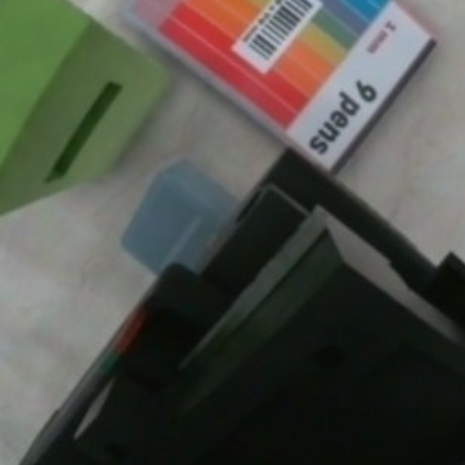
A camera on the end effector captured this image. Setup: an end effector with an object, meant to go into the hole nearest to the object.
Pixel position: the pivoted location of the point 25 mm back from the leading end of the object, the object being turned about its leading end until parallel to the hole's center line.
(206, 245)

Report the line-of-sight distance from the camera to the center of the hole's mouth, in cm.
13.7 cm

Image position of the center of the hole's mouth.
(83, 133)

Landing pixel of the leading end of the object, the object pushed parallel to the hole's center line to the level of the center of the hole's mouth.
(74, 144)

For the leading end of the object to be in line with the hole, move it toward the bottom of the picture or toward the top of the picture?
up

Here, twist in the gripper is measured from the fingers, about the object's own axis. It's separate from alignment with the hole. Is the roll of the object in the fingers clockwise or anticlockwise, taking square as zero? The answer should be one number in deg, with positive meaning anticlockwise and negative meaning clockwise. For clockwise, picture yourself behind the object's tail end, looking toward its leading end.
18

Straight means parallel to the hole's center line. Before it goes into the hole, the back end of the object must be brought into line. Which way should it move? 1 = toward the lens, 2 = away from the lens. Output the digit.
2

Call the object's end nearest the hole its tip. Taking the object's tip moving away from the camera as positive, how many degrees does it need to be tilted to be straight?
-6°

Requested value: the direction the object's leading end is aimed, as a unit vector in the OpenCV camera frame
[-0.79, -0.62, -0.01]

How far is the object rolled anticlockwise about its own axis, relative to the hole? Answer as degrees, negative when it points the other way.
23

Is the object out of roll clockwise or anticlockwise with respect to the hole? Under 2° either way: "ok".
anticlockwise

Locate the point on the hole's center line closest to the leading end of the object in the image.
(154, 188)

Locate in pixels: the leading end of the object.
(146, 200)

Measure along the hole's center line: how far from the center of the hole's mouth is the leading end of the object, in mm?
31 mm
